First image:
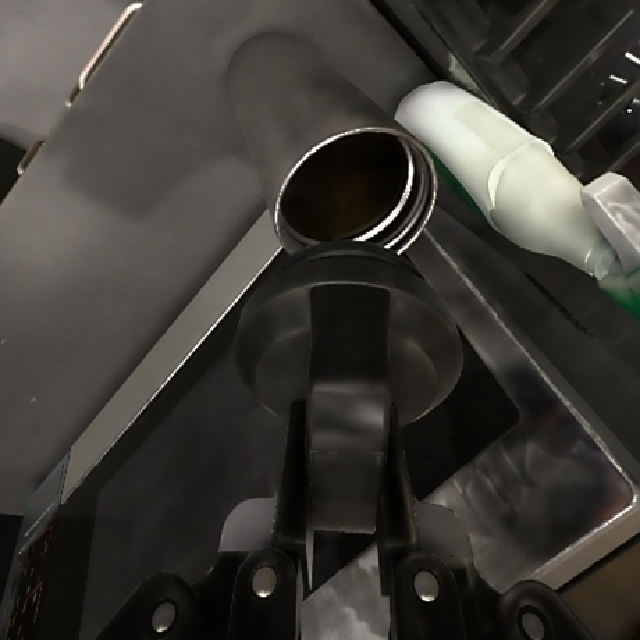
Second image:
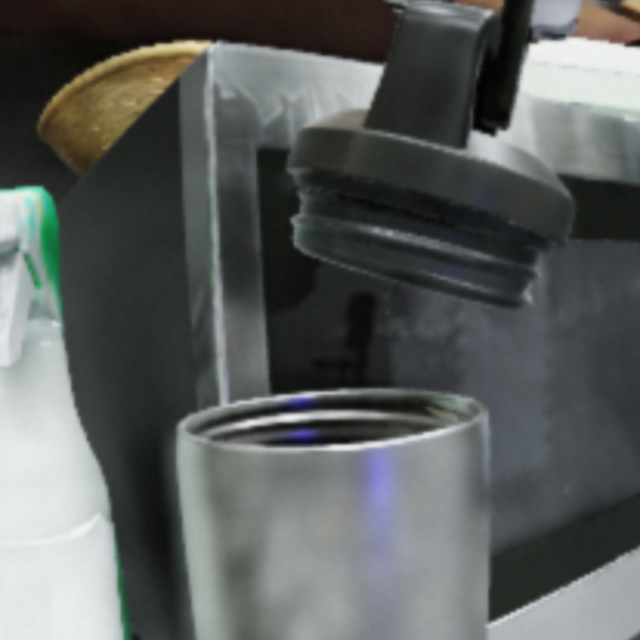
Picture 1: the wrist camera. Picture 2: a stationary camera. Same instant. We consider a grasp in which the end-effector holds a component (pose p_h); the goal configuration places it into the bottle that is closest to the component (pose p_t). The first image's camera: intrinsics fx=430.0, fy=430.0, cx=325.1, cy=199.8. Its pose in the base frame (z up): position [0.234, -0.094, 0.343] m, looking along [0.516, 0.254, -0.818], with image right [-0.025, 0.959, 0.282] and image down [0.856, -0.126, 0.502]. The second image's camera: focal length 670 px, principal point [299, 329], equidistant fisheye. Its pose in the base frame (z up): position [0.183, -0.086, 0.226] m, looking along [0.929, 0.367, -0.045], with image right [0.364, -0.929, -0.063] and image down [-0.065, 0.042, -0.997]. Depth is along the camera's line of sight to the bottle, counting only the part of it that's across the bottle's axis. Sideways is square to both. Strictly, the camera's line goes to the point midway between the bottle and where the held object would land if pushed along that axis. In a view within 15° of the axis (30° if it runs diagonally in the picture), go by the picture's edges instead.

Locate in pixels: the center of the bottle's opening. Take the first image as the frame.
[359, 208]

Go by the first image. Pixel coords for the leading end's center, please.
[346, 301]

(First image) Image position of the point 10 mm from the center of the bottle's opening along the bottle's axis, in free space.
[368, 220]

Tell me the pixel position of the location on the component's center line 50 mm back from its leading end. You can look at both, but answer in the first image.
[344, 428]

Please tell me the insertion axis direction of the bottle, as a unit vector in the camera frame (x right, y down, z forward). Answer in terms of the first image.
[-0.28, -0.50, 0.82]

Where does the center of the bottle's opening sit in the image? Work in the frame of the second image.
[332, 414]

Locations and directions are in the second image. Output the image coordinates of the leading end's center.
[407, 279]

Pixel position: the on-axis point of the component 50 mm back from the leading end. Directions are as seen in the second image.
[455, 96]

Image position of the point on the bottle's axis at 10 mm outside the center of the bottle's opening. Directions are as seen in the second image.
[329, 372]

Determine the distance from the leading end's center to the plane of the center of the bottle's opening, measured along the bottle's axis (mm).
31 mm

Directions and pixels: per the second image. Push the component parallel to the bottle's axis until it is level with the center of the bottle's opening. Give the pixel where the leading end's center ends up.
[413, 398]

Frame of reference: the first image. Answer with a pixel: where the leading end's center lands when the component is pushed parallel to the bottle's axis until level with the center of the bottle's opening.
[324, 253]

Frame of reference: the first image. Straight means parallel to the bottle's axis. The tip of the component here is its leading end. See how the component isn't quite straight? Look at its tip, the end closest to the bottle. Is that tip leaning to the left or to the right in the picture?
Right

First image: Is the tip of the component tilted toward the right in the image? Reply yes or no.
yes

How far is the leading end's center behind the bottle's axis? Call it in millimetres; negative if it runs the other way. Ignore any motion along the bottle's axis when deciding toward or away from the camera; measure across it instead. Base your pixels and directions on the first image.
12

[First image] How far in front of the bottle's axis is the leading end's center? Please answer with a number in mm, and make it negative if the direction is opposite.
-12

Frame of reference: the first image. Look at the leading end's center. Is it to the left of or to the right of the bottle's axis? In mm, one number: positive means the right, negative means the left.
-23

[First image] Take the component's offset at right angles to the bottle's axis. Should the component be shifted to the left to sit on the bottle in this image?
No

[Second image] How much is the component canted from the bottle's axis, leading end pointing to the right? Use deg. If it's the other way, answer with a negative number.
-19
